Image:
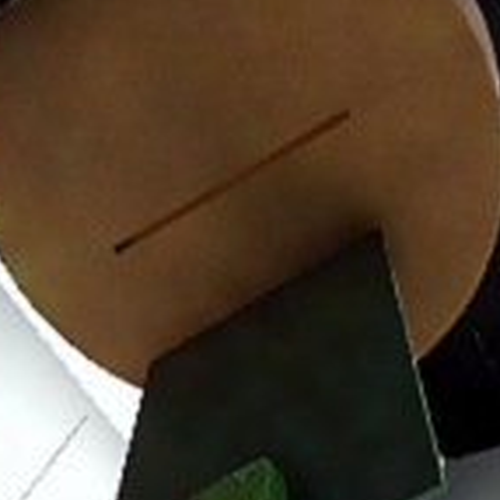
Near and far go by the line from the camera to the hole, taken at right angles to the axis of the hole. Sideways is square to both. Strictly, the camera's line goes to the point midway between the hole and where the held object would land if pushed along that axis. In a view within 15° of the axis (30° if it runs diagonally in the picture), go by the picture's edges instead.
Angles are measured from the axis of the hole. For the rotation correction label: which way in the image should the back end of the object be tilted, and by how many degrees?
Left, 8°
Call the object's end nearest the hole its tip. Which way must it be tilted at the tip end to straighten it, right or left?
right
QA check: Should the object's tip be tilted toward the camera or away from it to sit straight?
The tip should be tilted 5° toward the camera.
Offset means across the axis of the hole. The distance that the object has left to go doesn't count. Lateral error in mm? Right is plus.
24 mm
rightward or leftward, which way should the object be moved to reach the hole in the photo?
leftward
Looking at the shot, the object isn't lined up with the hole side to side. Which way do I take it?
Left
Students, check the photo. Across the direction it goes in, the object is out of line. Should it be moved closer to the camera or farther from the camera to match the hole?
Closer
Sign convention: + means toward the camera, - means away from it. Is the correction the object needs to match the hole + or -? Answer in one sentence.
The correction is +.
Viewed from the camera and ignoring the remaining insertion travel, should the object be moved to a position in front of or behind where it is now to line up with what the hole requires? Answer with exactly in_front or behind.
in_front
